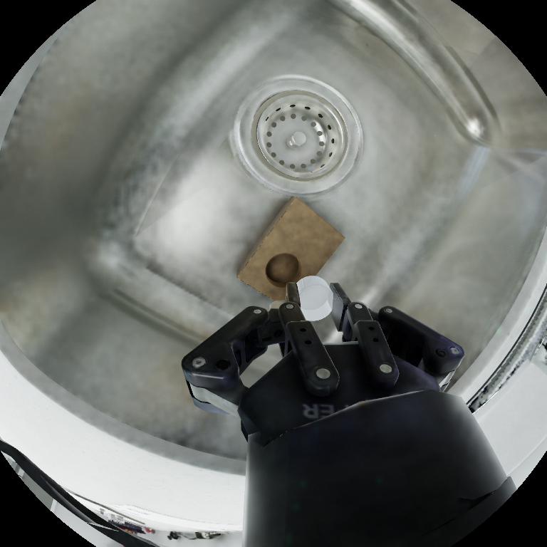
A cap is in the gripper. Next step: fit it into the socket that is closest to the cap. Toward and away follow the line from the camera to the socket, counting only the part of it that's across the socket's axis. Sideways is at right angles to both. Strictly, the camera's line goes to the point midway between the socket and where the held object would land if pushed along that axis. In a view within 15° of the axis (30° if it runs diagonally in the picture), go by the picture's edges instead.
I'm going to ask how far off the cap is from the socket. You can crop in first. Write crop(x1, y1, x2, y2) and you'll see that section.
crop(220, 230, 330, 340)
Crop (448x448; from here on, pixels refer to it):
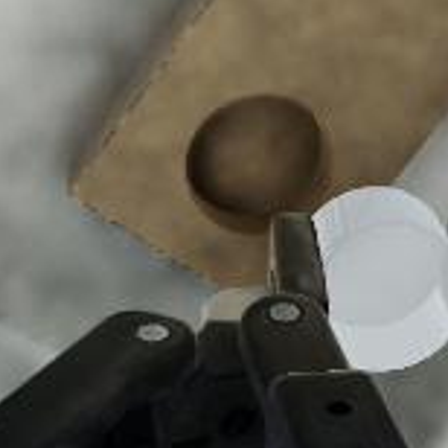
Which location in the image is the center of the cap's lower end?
(371, 259)
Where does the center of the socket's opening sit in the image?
(260, 166)
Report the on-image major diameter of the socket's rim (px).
151 px
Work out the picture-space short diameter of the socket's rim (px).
138 px
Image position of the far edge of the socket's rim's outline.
(294, 224)
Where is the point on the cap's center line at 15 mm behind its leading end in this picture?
(384, 293)
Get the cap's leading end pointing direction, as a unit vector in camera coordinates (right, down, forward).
[0.00, -0.32, 0.95]
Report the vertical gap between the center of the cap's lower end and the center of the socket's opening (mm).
21.9 mm
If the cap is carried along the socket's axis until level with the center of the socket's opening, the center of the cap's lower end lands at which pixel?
(343, 213)
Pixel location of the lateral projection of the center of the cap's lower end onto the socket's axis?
(280, 208)
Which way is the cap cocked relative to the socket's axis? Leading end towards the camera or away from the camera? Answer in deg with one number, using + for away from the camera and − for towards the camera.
6
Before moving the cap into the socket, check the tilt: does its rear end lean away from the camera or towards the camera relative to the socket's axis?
Towards
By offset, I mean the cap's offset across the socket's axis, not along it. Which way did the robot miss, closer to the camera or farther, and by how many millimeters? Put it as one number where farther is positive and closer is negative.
+19.1 mm
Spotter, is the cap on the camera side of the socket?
No
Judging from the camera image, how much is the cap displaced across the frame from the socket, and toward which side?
10.2 mm toward the right
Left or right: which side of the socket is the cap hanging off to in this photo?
right
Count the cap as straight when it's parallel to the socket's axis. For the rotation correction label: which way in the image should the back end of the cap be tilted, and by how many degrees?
Right, 5°
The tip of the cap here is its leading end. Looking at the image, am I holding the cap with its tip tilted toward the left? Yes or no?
No
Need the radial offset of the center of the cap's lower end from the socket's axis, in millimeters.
21.7 mm
